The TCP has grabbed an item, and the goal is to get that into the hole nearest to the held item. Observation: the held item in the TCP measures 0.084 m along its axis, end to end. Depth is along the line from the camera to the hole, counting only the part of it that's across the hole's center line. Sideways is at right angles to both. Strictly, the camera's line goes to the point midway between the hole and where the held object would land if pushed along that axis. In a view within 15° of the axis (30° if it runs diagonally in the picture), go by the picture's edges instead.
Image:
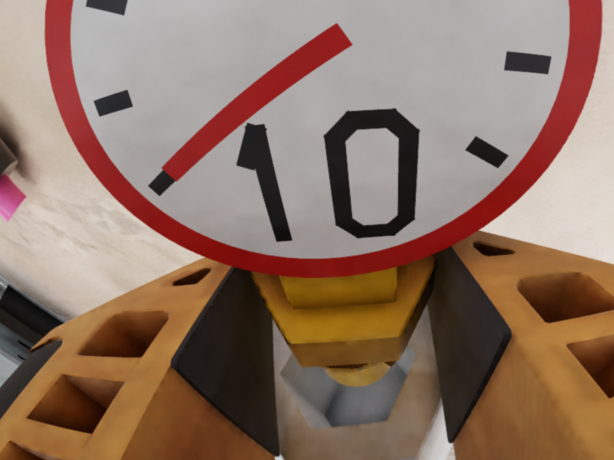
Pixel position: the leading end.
x=357, y=357
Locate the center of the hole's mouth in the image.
x=345, y=365
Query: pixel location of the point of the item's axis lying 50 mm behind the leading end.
x=324, y=133
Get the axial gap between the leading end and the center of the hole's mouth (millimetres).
5.8 mm
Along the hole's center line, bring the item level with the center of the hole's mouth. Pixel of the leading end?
x=364, y=368
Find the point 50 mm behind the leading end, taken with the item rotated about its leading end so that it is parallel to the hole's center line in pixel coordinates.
x=248, y=143
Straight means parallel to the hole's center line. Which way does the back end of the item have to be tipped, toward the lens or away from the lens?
Away from the lens
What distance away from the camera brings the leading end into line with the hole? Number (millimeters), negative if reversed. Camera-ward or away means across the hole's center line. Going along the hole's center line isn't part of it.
3.2
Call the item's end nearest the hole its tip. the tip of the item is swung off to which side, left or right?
left
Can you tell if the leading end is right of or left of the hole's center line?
Right
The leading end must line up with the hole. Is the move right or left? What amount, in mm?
Left, 3.3 mm
